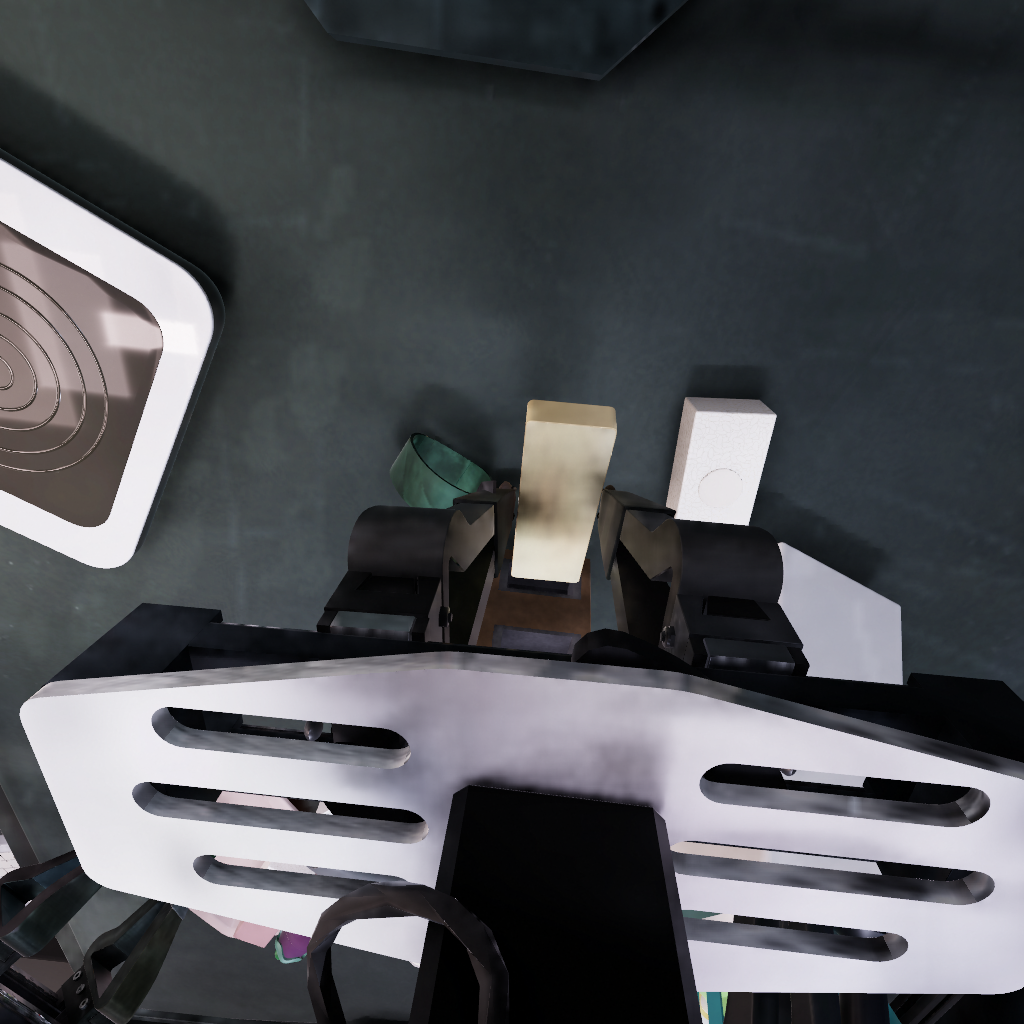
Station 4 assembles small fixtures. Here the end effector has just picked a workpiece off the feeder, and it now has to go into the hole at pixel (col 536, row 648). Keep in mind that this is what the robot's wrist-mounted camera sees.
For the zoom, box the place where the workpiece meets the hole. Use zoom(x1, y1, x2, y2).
zoom(340, 300, 730, 690)
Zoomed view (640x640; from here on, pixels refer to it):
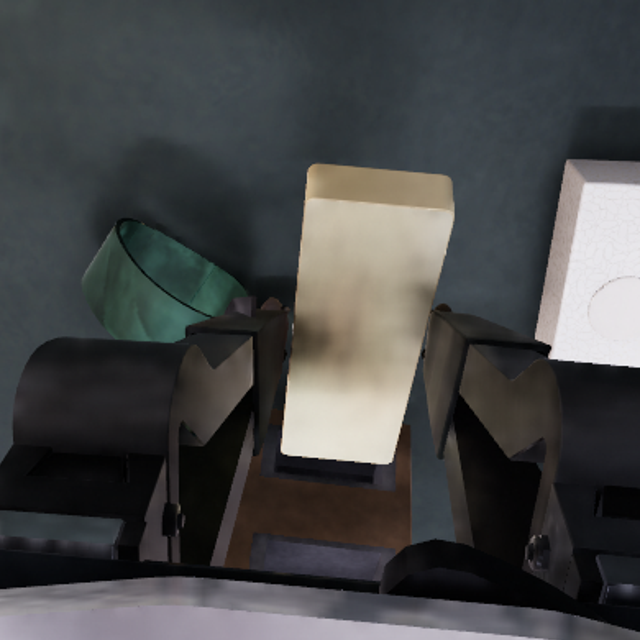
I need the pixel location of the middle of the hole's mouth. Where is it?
(322, 571)
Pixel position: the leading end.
(336, 442)
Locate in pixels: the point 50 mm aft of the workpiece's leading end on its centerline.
(363, 290)
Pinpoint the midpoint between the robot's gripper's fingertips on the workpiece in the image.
(356, 334)
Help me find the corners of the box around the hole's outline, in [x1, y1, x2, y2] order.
[261, 539, 381, 604]
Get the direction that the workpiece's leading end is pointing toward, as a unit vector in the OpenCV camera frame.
[-0.06, 0.66, 0.75]
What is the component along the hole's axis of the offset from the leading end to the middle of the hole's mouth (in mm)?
37.9 mm
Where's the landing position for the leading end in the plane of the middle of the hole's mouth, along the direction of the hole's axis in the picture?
(318, 526)
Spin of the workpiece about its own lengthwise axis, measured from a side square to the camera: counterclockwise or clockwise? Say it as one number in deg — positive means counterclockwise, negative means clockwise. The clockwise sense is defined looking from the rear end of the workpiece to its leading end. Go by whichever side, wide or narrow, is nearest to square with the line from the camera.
6.0
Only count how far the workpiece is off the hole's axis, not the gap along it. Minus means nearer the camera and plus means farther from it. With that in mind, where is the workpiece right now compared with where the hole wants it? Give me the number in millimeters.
+12.4 mm
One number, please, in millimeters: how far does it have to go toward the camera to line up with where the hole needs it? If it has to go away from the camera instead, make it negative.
+12.4 mm
